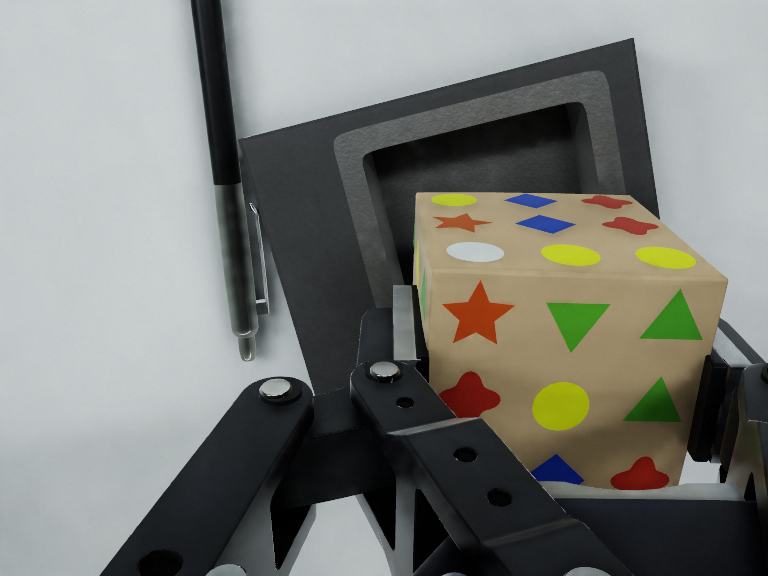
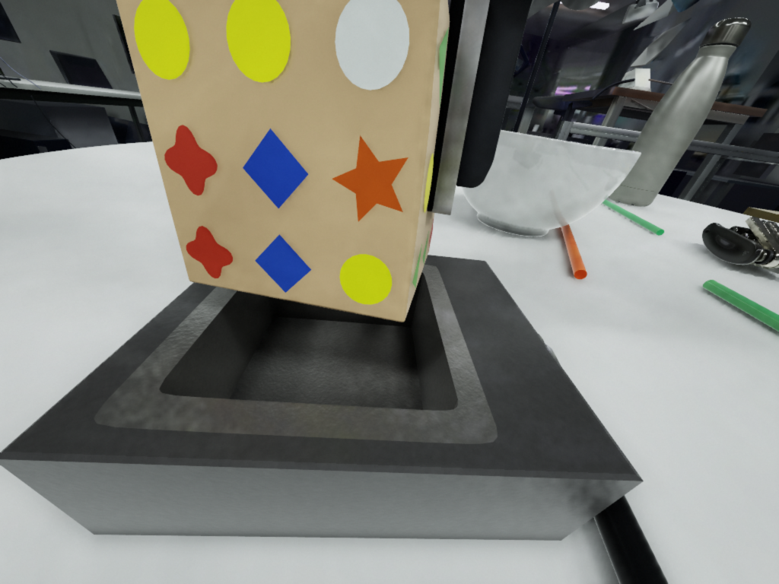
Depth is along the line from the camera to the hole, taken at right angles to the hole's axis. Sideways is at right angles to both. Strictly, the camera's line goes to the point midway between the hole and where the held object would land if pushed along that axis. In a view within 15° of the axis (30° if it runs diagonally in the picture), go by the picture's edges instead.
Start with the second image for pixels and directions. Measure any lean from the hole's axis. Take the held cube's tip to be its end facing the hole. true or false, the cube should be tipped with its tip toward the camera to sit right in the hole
false

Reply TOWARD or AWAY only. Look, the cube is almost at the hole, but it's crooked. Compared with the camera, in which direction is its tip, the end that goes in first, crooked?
TOWARD

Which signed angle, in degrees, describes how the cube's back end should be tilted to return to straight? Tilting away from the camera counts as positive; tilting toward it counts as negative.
-8°

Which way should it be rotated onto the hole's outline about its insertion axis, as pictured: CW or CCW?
CCW

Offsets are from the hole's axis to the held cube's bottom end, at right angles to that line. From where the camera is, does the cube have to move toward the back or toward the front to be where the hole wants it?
front

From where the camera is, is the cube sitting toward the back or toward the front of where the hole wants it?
back

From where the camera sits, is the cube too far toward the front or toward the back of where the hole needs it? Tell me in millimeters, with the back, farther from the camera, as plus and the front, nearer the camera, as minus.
+14 mm
